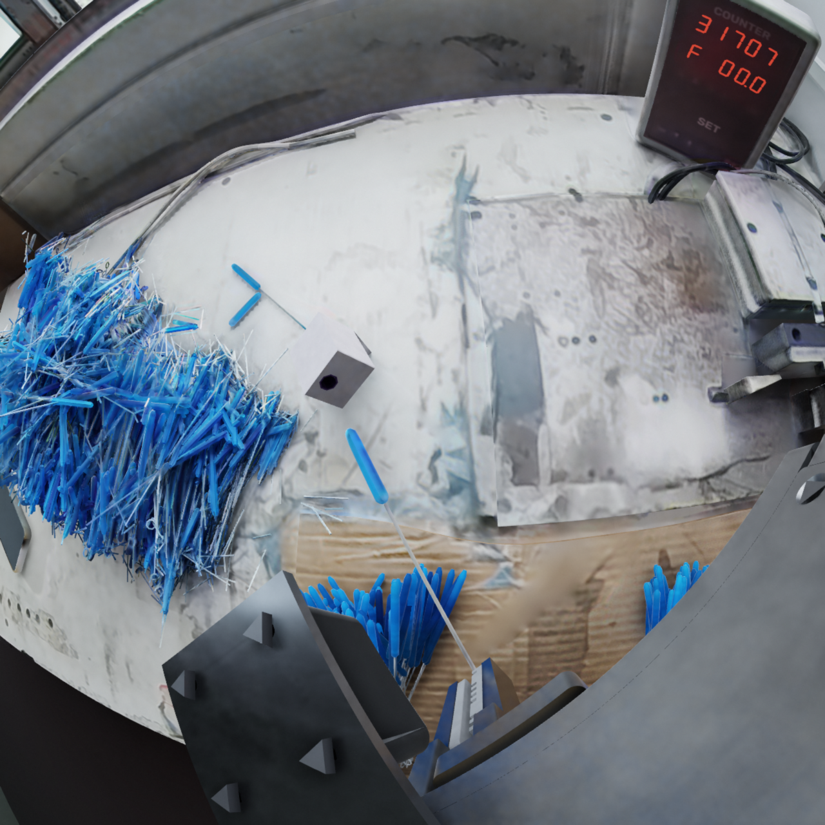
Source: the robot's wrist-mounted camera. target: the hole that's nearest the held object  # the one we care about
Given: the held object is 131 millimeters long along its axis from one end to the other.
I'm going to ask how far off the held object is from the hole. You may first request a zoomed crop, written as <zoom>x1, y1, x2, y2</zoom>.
<zoom>270, 350, 410, 490</zoom>
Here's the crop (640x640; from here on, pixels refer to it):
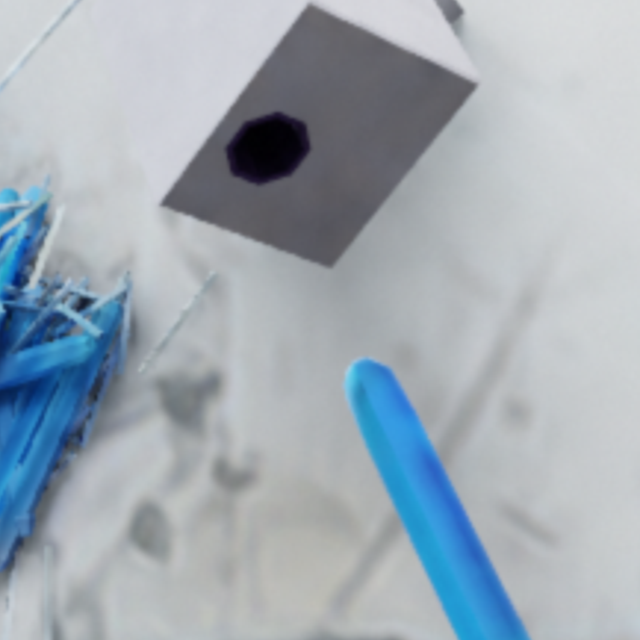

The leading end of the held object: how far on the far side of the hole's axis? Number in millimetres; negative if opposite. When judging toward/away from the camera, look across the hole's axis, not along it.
+7.2

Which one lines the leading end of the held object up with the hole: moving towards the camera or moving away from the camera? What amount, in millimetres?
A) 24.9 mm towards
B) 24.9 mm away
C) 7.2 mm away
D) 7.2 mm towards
D

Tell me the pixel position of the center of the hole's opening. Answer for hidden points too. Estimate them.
x=268, y=149

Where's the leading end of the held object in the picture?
x=361, y=367

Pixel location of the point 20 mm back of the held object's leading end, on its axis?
x=427, y=505

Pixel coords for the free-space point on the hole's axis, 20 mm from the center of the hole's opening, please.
x=318, y=262

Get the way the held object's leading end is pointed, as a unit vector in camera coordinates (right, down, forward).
[-0.42, -0.65, 0.63]

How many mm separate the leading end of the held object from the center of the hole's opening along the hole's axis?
29.5 mm

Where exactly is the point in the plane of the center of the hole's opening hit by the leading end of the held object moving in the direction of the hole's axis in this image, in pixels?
x=284, y=193

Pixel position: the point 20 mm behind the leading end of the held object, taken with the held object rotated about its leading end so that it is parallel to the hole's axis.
x=424, y=506
